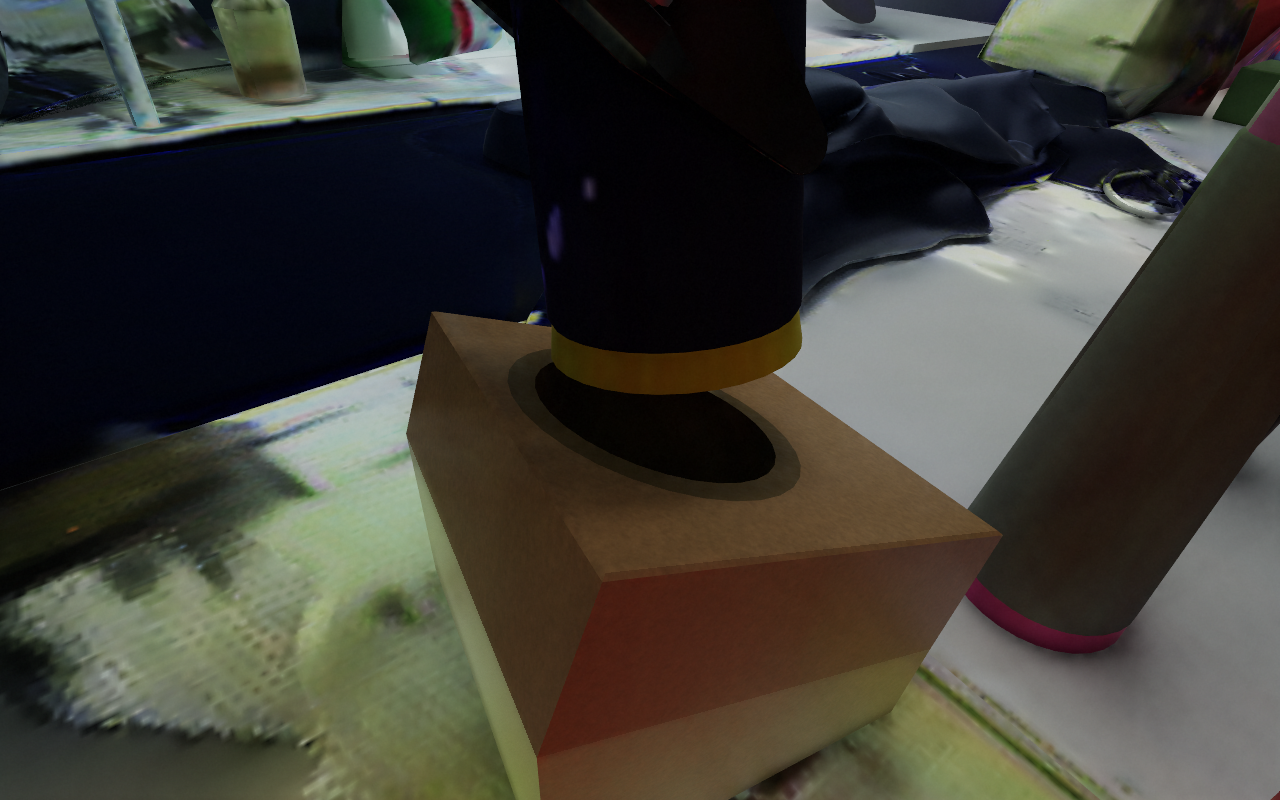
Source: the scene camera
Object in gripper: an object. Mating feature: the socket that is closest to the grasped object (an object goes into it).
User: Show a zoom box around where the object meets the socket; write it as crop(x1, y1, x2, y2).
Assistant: crop(310, 0, 920, 610)
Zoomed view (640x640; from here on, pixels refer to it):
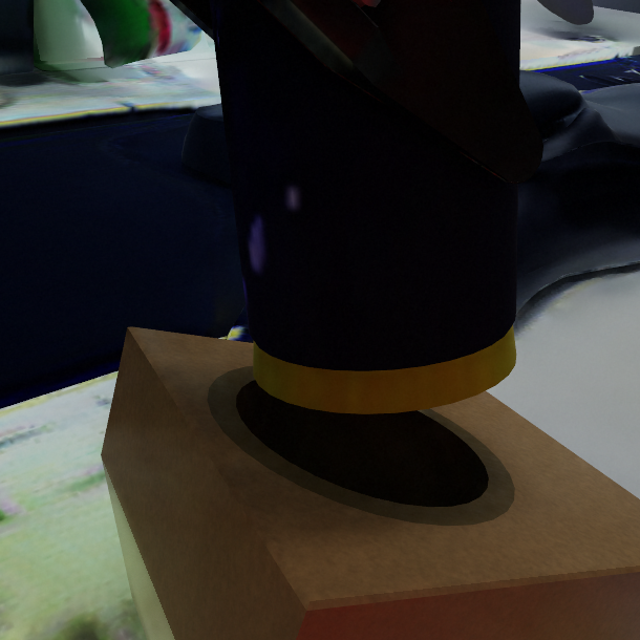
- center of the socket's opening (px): (364, 432)
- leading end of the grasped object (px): (382, 356)
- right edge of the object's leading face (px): (516, 357)
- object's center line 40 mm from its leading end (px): (372, 150)
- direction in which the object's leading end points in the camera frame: [0.07, 0.89, 0.45]
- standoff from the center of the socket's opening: 15.2 mm
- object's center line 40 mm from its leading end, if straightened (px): (453, 160)
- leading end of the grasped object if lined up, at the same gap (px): (388, 366)
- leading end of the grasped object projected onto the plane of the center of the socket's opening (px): (359, 421)

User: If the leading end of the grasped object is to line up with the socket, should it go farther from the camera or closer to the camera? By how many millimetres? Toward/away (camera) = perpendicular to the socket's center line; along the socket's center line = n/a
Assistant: closer, 5.2 mm

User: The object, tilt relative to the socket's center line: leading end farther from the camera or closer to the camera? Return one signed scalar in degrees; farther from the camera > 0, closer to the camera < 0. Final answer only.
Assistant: 8

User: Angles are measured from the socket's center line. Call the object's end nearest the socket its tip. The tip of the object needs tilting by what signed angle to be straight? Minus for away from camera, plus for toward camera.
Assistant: +8°
